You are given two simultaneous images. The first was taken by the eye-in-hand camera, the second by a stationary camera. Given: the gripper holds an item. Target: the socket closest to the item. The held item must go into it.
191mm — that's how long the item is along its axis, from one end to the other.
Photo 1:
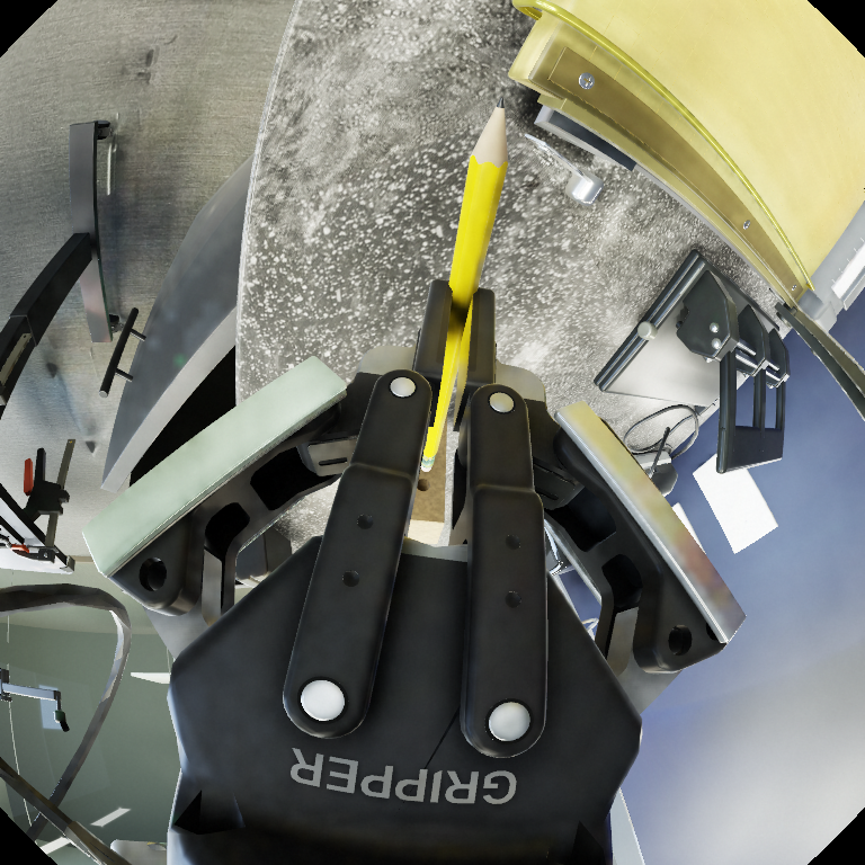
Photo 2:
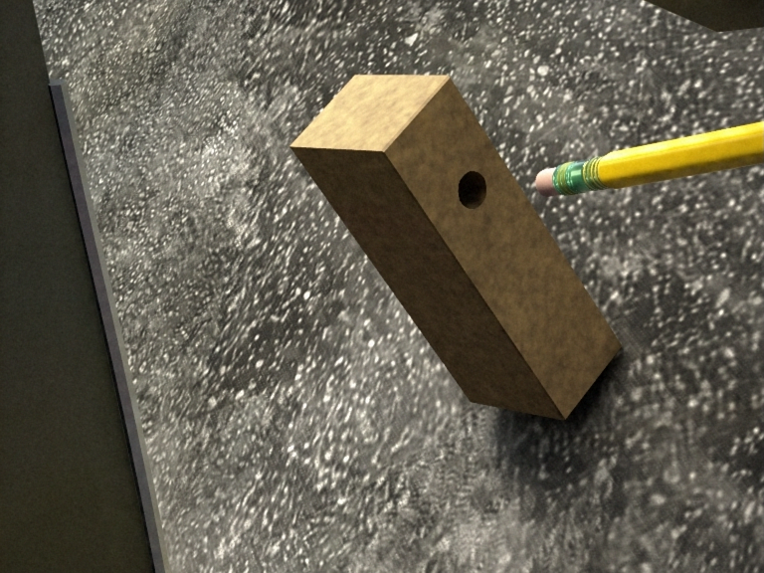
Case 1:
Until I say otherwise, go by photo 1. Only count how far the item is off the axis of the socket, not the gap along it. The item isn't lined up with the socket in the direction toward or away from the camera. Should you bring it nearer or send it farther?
Farther
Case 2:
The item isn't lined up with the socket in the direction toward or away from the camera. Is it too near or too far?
Too near
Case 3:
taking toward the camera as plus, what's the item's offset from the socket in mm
+3 mm
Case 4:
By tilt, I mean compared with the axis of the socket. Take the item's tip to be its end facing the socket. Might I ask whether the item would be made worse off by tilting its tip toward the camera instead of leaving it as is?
No
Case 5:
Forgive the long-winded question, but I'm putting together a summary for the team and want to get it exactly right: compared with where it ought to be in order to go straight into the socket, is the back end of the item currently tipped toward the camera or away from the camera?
Toward
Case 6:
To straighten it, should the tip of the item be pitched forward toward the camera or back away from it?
The tip should be pitched forward toward the camera.
